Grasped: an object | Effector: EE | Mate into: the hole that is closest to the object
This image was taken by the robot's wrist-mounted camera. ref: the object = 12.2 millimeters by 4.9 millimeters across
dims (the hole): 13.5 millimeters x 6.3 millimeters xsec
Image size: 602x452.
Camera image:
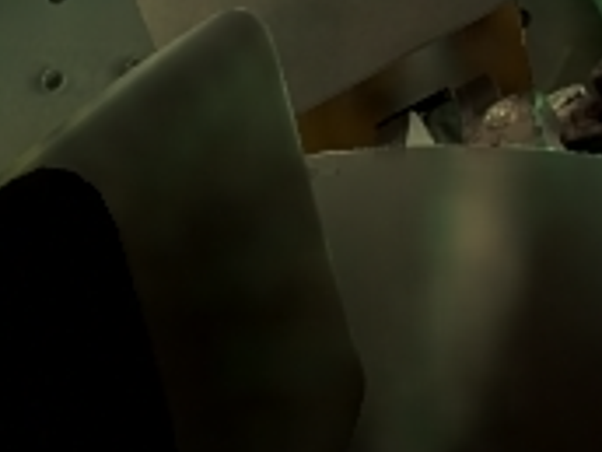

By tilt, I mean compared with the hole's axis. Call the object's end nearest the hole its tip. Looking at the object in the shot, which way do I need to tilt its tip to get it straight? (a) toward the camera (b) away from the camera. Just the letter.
b
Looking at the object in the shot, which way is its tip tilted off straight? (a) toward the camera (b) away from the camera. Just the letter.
a
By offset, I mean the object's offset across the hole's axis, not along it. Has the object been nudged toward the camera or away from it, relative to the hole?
Toward it
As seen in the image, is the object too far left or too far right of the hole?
Too far right
